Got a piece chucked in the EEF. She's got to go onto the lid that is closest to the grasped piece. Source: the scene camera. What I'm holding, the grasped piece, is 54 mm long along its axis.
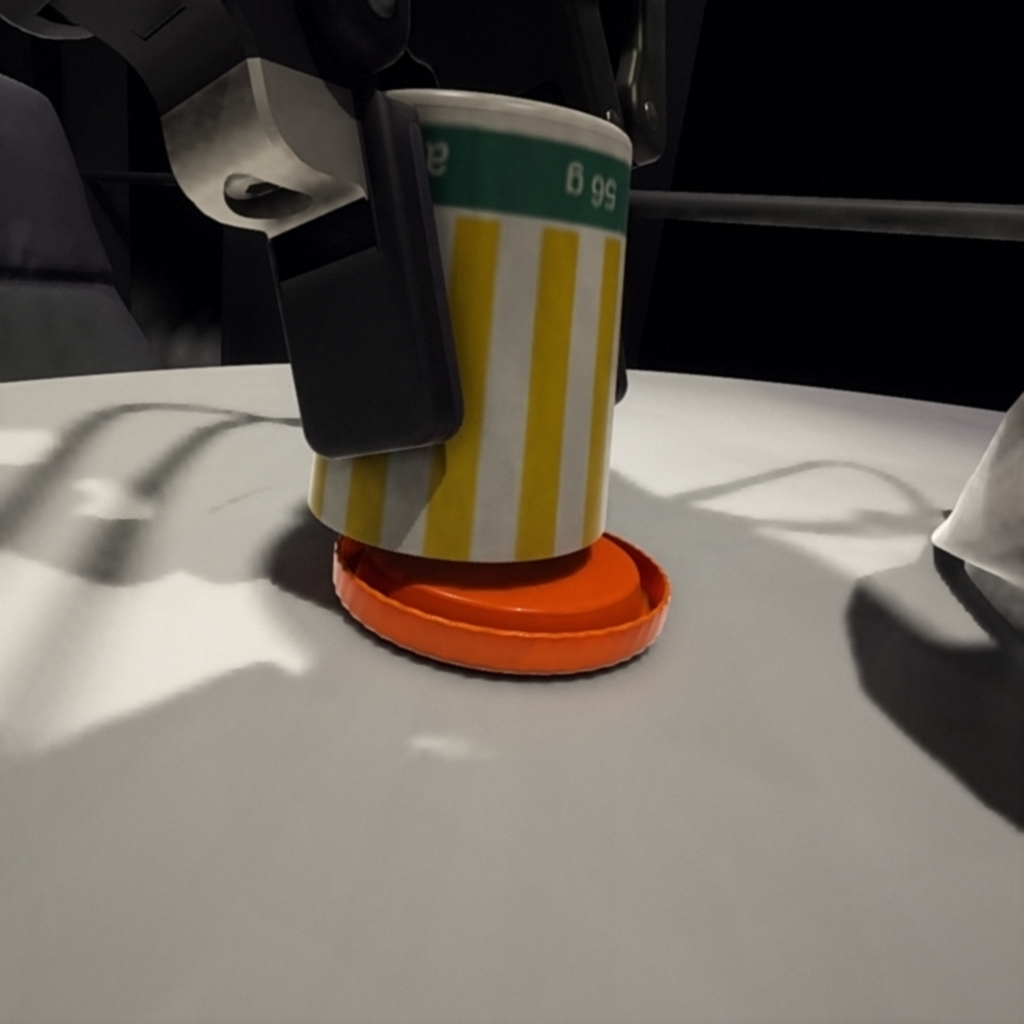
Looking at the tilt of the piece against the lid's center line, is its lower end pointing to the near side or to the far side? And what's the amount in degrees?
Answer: 0 deg
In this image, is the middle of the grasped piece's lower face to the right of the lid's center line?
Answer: No
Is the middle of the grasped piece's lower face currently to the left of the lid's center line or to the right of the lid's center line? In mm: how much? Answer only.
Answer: 8.1 mm left
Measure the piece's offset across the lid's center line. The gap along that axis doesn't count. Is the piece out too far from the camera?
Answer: Yes
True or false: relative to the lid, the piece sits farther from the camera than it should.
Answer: True
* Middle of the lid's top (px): x=506, y=547
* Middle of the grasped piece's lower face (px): x=459, y=504
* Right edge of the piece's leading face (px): x=603, y=520
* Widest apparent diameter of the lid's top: 273 px
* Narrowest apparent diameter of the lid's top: 100 px
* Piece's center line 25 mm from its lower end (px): x=474, y=344
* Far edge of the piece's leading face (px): x=468, y=466
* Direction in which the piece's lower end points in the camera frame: [-0.11, 0.94, 0.32]
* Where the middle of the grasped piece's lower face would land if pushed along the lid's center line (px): x=456, y=532
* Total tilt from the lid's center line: 1 deg
